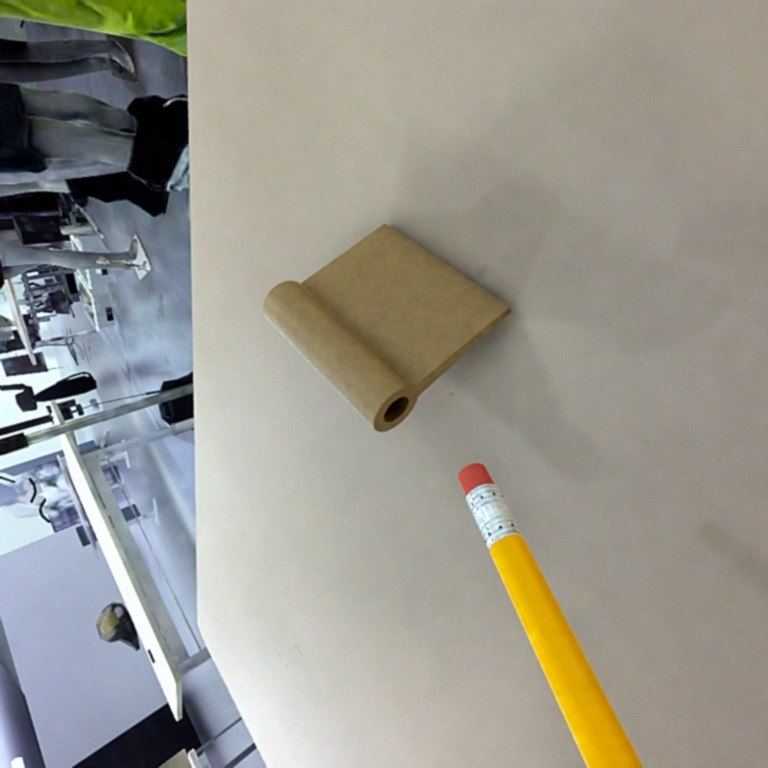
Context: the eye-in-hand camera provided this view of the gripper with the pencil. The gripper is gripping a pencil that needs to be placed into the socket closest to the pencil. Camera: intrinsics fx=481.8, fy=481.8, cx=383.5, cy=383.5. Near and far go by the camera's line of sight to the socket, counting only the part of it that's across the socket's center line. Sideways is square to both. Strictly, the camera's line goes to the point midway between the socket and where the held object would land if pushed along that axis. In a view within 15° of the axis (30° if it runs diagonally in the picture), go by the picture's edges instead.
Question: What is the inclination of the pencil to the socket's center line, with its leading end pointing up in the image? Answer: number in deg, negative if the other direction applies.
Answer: 18
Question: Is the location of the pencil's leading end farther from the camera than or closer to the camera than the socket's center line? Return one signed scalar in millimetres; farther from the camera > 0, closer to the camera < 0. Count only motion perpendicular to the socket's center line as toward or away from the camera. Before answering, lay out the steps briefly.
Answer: Leading end at (471, 471), socket at (396, 409)
Gap along the axis ≈ 28.7 mm
Pushed straight in, it lands at (389, 394)
Its miss has a component of 15.8 px closer to the camera
Scale that way ≈ 1.79 px/mm
Offset = 15.8 / 1.79 = 8.8 mm
So: -8.8
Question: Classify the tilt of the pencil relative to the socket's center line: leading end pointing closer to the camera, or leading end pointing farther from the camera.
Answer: Farther
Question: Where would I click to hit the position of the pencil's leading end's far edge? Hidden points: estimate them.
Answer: (475, 478)
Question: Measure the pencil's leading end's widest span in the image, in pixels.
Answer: 30 px
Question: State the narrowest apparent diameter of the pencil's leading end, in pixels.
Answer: 16 px
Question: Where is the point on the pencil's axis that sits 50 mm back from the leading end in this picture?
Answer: (598, 732)
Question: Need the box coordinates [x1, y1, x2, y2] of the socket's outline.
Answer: [383, 396, 408, 422]
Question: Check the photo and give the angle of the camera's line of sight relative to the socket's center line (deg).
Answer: 63°
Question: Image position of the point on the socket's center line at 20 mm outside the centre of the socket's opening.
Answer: (448, 459)
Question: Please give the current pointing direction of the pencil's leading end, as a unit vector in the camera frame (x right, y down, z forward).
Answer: [-0.25, -0.65, 0.72]
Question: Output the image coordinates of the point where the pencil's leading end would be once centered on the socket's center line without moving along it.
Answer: (473, 483)
